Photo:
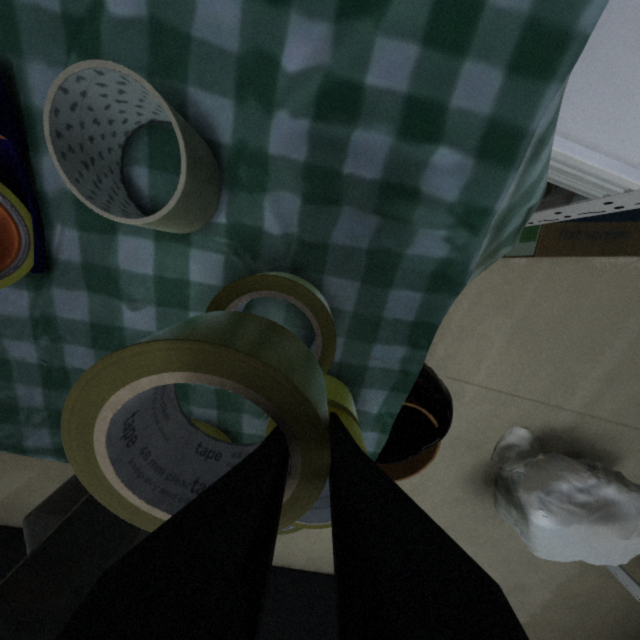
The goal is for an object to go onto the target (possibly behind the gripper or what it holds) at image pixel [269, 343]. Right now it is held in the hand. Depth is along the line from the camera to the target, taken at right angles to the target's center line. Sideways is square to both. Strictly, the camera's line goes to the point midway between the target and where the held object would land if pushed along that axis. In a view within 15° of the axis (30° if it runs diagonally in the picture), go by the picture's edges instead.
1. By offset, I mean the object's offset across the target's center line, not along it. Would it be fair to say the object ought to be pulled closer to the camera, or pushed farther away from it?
pulled
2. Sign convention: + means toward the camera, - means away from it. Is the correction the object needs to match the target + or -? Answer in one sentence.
The correction is +.
